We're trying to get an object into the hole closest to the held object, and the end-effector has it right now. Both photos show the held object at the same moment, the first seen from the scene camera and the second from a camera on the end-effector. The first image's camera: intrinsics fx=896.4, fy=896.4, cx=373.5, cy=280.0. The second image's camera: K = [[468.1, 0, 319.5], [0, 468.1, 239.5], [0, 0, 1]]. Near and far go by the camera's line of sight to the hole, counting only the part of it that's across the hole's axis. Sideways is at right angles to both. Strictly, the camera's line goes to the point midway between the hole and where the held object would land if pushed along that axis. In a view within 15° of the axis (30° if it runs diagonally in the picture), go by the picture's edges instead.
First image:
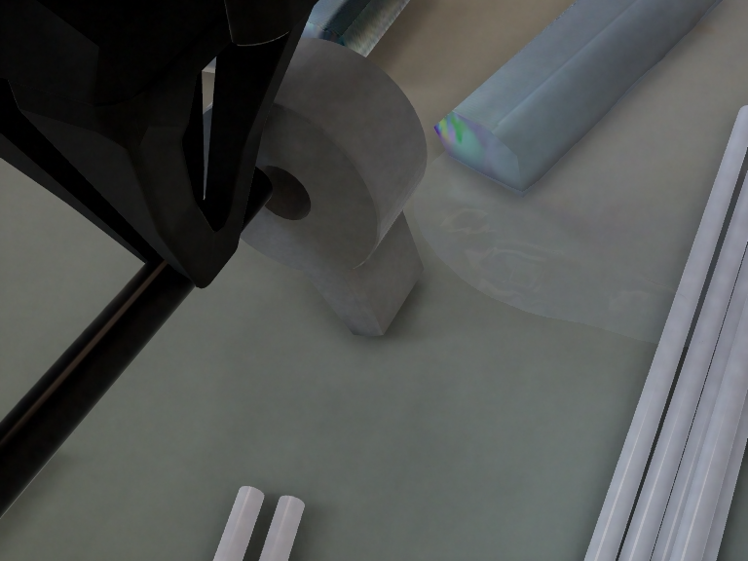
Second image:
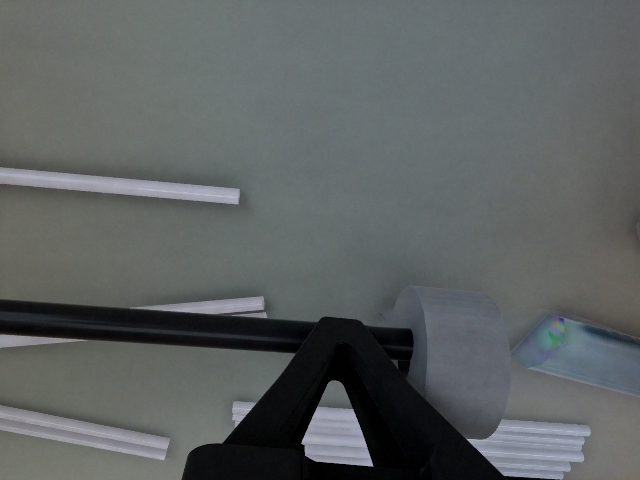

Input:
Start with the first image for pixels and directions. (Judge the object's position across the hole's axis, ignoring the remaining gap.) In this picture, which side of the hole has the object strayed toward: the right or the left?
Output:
It has strayed toward the left.
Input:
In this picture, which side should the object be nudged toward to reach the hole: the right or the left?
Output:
It should be nudged toward the right.
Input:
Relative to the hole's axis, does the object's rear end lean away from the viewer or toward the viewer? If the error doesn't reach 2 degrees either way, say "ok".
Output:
ok
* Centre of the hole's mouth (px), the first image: [280, 193]
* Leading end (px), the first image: [252, 182]
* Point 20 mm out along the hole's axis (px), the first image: [236, 247]
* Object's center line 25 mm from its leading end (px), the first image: [194, 248]
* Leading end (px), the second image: [408, 344]
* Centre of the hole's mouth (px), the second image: [403, 357]
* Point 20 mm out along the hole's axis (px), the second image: [349, 352]
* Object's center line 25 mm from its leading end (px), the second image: [338, 339]
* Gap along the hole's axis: 0.3 mm
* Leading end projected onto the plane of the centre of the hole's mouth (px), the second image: [409, 344]
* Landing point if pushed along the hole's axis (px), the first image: [252, 181]
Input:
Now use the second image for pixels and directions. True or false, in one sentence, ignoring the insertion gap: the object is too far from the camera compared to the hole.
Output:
False, it is not too far from the camera.
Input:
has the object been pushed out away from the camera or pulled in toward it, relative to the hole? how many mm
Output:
pulled in toward the camera, 6.2 mm
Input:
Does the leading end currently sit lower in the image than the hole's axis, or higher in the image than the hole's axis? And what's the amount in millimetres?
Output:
4.5 mm higher
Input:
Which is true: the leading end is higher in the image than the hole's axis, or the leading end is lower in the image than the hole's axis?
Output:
Higher
